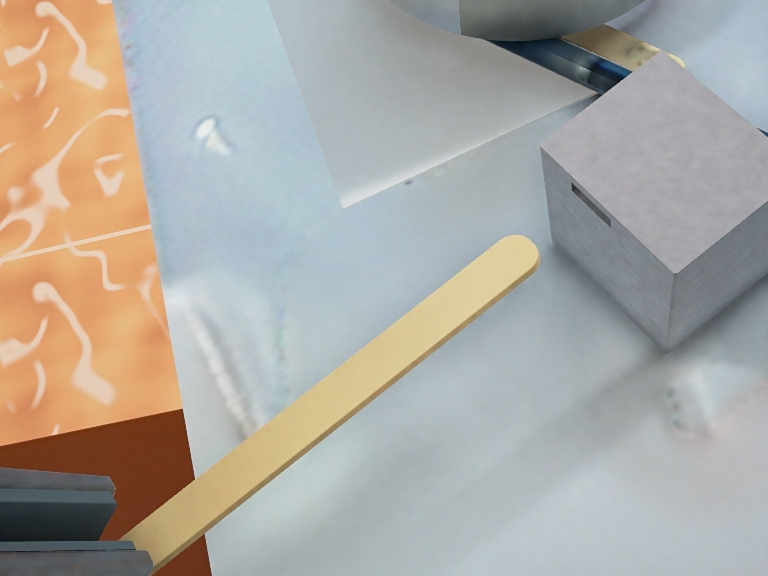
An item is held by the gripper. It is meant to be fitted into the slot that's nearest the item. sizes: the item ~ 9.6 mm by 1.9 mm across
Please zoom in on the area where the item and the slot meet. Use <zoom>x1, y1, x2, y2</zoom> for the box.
<zoom>330, 60, 680, 410</zoom>
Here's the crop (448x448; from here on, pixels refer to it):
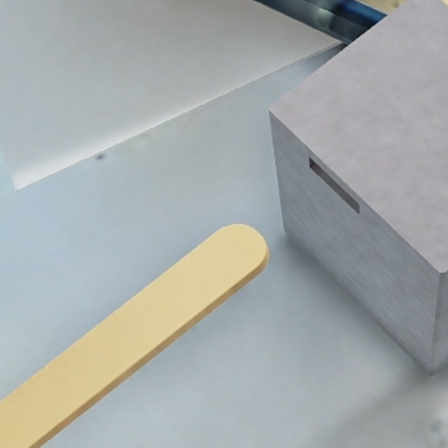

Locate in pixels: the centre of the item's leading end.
[259, 235]

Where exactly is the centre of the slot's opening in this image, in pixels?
[333, 185]

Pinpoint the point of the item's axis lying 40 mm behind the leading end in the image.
[41, 406]

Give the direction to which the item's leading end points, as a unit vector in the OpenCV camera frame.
[0.79, -0.61, 0.08]

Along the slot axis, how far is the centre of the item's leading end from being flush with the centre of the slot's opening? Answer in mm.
14.3 mm

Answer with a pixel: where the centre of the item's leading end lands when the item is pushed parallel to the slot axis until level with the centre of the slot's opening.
[335, 176]

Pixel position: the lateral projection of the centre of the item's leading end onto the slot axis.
[259, 244]

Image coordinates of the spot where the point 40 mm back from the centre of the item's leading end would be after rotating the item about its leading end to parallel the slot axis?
[41, 406]

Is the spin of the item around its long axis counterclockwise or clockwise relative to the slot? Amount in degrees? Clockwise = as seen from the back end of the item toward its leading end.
Counterclockwise, 13.6°

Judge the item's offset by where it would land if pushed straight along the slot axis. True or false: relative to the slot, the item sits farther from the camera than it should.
False

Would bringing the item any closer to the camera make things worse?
Yes
